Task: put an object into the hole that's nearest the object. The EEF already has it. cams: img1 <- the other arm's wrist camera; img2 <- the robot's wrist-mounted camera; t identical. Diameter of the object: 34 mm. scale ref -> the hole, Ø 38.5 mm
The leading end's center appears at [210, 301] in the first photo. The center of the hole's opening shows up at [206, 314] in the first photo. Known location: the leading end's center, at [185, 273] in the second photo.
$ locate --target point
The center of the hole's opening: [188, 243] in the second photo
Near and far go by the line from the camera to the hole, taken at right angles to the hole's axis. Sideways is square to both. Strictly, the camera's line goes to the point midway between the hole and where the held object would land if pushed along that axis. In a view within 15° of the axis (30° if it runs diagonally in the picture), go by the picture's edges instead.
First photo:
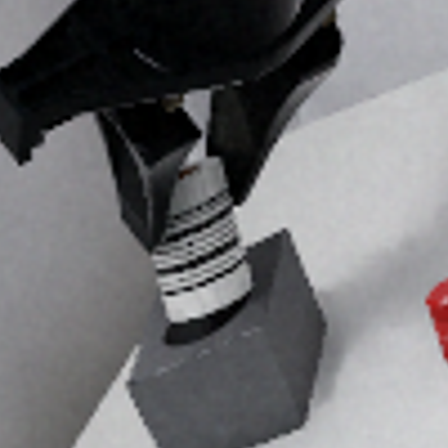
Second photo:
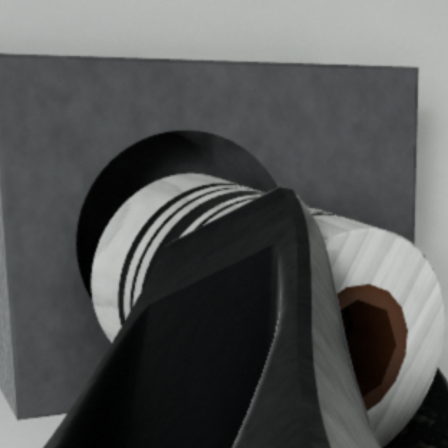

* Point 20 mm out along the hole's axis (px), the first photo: [185, 268]
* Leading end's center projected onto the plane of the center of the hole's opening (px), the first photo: [215, 313]
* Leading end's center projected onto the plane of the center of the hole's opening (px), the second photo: [176, 269]
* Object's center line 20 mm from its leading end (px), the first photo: [196, 248]
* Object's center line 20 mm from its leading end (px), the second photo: [249, 303]
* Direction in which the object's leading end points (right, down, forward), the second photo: [-0.62, -0.28, 0.74]
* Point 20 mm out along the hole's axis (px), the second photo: [228, 259]

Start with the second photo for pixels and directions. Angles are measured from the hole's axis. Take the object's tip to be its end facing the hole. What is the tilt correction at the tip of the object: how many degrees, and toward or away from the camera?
13° away from the camera

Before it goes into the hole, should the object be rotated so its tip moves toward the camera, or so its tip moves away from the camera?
It should be rotated so its tip moves away from the camera.

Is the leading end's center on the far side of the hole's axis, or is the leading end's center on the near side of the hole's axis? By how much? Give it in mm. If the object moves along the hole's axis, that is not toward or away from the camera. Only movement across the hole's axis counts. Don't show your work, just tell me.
0.1 mm to the near side

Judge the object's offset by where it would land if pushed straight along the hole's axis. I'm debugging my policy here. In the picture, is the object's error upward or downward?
Downward

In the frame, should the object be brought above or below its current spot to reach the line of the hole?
Above

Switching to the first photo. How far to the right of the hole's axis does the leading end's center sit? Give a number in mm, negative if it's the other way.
3.3
